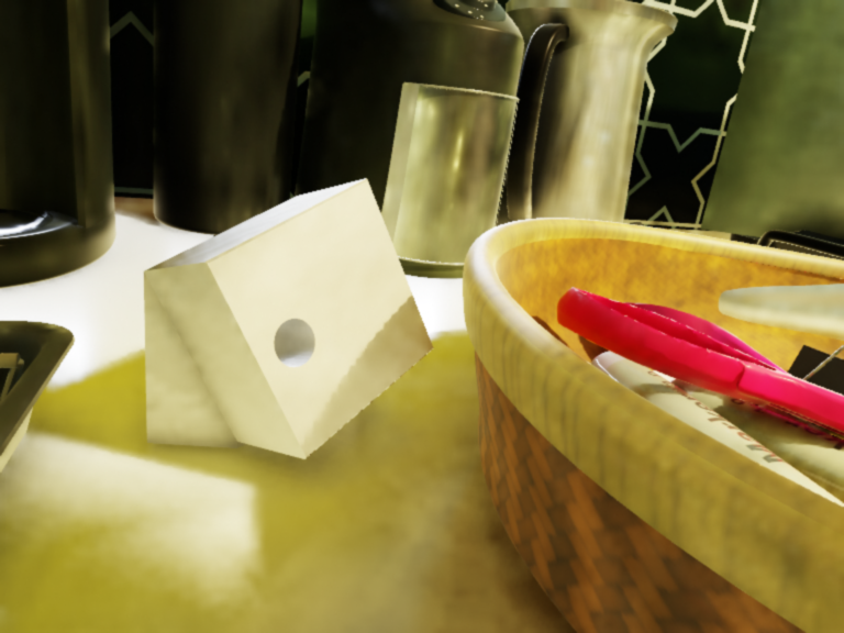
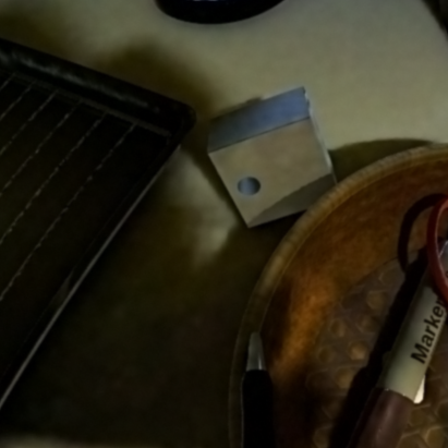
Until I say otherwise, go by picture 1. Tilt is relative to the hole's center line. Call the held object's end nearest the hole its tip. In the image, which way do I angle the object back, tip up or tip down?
Tip down

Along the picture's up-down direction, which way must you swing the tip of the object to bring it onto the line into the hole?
Downward

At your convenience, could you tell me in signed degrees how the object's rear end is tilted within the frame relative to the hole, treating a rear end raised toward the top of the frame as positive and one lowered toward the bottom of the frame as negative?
-6°

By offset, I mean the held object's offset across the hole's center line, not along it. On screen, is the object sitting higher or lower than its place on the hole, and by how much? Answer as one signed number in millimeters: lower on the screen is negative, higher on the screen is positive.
+7 mm

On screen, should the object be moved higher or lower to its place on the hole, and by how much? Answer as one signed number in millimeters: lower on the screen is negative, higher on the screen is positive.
-7 mm

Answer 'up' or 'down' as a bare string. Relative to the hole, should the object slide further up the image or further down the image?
down

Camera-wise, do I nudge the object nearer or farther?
farther

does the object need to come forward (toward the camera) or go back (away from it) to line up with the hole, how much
back, 1 mm
